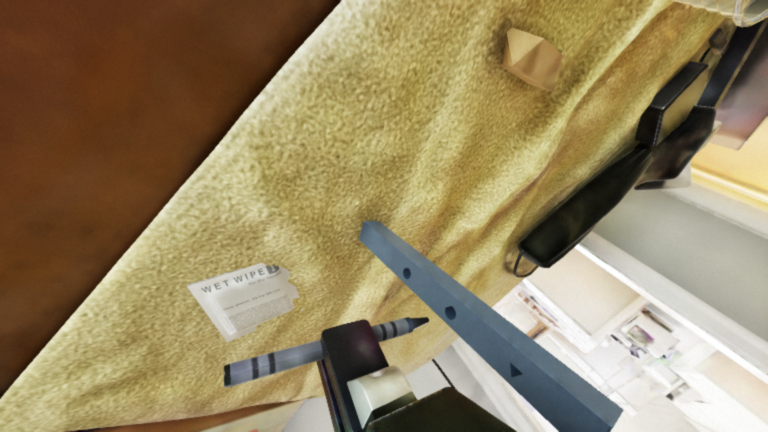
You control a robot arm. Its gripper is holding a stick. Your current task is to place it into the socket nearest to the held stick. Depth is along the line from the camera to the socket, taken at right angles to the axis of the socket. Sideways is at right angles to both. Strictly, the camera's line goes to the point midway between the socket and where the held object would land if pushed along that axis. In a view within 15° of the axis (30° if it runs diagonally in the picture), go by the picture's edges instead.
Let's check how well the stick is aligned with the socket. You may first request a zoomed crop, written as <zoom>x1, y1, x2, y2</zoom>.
<zoom>370, 260, 470, 360</zoom>
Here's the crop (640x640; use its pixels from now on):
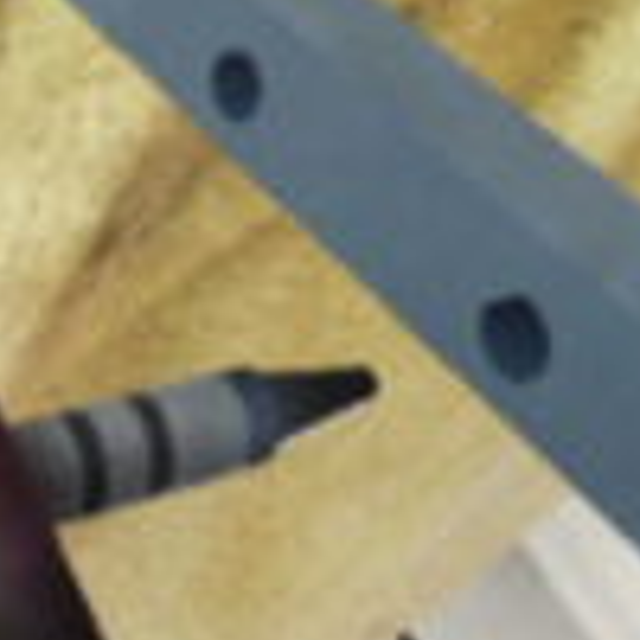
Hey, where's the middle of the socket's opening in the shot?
(514,337)
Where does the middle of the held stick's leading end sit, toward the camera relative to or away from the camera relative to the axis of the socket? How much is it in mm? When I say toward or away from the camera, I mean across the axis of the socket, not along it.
Toward, 0.1 mm
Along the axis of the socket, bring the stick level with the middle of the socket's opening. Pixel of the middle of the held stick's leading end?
(515,338)
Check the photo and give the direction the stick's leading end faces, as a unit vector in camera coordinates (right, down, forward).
[0.86, -0.03, 0.50]
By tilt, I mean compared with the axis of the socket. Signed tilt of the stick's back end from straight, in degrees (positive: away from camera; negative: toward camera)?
+8°
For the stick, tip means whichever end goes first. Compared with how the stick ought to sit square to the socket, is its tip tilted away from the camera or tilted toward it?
Toward it
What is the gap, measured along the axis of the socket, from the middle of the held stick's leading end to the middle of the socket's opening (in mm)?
18.1 mm
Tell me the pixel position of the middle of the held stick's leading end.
(372,380)
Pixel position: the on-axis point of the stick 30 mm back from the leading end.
(49,472)
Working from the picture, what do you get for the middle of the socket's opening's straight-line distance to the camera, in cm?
16.5 cm
